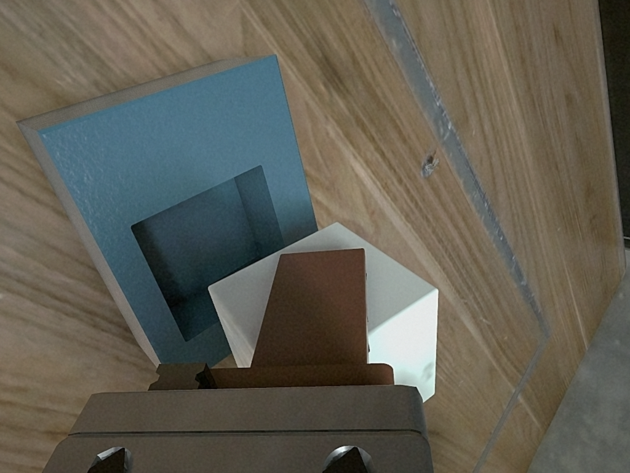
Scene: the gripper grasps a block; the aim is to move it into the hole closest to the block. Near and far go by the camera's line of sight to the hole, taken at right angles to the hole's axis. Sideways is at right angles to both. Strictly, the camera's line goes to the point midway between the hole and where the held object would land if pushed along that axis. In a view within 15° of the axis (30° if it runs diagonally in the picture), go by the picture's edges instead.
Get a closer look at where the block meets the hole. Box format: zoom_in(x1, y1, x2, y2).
zoom_in(60, 60, 440, 440)
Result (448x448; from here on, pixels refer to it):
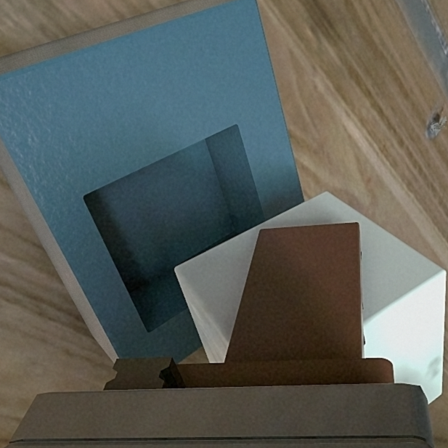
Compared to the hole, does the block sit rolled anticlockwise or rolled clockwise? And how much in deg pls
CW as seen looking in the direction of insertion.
0°
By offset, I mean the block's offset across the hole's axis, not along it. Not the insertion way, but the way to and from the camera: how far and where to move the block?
18.0 mm closer to the camera
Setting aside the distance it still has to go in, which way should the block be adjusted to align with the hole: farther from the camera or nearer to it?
Nearer
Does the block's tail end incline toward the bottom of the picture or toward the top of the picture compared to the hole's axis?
down
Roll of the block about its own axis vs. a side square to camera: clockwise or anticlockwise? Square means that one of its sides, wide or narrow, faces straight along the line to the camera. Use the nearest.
clockwise
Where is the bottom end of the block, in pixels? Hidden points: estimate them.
(269, 287)
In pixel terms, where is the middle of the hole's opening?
(192, 228)
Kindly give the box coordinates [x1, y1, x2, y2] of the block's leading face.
[172, 189, 341, 380]
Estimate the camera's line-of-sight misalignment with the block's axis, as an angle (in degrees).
47
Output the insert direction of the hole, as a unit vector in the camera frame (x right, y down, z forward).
[-0.64, -0.25, 0.73]
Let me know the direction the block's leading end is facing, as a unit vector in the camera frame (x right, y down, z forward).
[-0.55, -0.42, 0.72]
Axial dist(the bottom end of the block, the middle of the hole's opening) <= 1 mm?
no
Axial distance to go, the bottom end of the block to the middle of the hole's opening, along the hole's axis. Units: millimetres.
29.8 mm
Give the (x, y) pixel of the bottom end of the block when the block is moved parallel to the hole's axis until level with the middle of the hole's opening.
(222, 258)
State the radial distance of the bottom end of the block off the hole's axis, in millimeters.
18.4
